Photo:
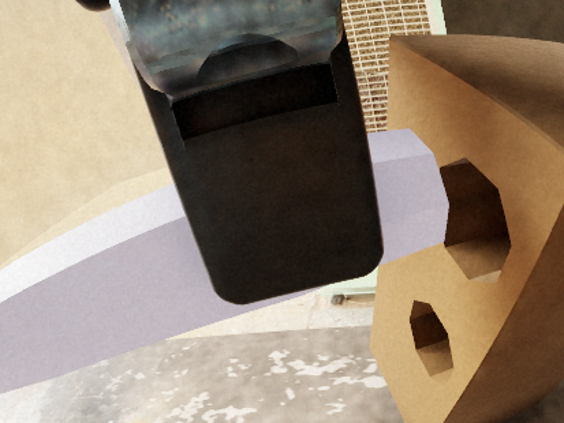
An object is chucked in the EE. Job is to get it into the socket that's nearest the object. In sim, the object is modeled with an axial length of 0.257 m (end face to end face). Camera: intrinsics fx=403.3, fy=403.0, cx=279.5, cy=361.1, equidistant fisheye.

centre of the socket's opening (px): (468,222)
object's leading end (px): (419,187)
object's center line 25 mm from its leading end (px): (271,228)
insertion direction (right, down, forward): [0.95, -0.31, 0.03]
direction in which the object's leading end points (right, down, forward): [0.95, -0.30, -0.07]
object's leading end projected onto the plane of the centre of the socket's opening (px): (474,177)
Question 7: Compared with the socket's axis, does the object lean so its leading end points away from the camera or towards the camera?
towards
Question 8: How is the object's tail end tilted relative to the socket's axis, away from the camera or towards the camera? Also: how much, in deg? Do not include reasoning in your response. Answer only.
6.1° away
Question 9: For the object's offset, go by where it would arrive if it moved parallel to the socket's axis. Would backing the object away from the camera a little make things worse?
No
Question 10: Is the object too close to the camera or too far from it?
Too close
